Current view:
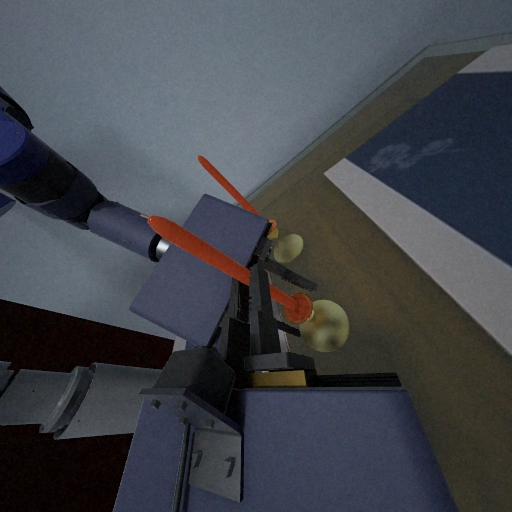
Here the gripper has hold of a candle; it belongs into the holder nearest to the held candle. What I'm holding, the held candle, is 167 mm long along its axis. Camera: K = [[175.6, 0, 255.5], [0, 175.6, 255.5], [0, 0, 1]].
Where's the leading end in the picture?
[291, 303]
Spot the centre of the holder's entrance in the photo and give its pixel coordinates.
[297, 307]
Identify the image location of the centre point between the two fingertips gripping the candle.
[250, 273]
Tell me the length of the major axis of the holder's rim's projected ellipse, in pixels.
28 px
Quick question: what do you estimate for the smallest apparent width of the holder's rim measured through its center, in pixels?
25 px
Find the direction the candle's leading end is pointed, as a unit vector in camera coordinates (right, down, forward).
[0.56, 0.44, 0.70]
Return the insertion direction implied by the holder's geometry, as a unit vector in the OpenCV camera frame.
[0.63, 0.50, 0.60]
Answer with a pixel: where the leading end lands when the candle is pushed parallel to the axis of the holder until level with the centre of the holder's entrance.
[292, 304]
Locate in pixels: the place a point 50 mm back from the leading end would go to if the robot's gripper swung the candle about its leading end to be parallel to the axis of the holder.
[264, 286]
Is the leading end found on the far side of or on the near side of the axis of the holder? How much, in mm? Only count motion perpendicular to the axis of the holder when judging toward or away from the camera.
far side, 8.1 mm
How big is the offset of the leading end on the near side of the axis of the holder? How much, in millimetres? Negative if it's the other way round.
-8.1
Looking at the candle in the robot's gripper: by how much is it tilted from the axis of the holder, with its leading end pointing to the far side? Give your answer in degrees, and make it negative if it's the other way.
8
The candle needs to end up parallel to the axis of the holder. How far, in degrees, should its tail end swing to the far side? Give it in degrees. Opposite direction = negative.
8
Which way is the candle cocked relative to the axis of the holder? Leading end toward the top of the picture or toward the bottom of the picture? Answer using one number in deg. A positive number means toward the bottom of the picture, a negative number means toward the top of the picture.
-1
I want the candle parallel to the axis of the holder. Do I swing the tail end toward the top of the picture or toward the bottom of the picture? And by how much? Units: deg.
up, 1°
